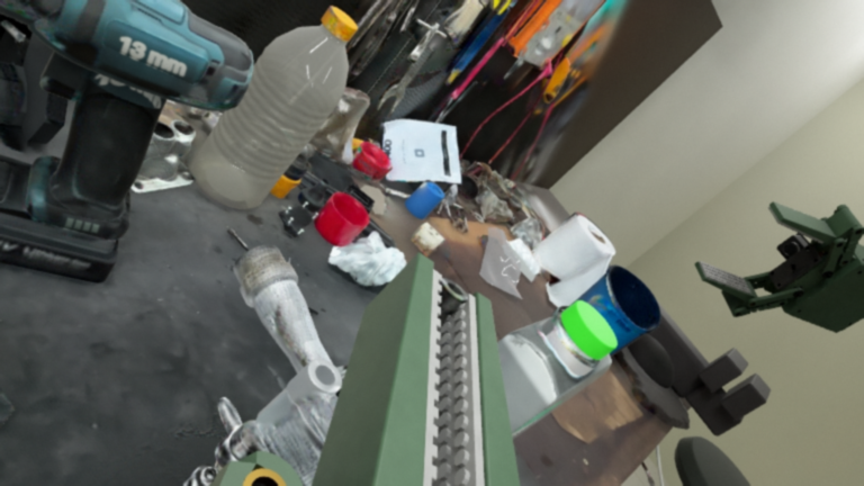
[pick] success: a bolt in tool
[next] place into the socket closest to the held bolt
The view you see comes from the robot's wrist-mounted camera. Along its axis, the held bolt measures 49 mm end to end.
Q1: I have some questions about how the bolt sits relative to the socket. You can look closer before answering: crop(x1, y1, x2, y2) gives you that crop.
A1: crop(270, 330, 400, 460)
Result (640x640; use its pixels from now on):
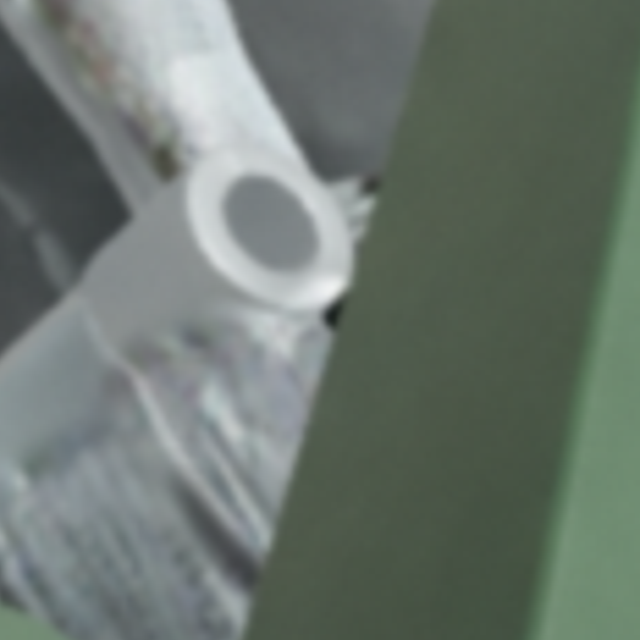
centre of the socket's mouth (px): (272, 221)
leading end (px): (357, 336)
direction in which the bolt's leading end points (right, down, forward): [-0.63, 0.66, 0.42]
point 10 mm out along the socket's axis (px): (371, 126)
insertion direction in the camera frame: [-0.64, 0.64, 0.42]
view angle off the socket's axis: 49.2°
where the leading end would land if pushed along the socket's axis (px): (342, 350)
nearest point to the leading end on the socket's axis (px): (287, 207)
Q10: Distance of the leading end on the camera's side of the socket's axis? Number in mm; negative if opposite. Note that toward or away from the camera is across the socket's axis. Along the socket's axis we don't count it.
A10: 2.9
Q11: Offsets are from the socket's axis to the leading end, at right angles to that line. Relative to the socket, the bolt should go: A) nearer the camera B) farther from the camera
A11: B
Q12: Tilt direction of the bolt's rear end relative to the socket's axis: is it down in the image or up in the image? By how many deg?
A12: 1.2° up
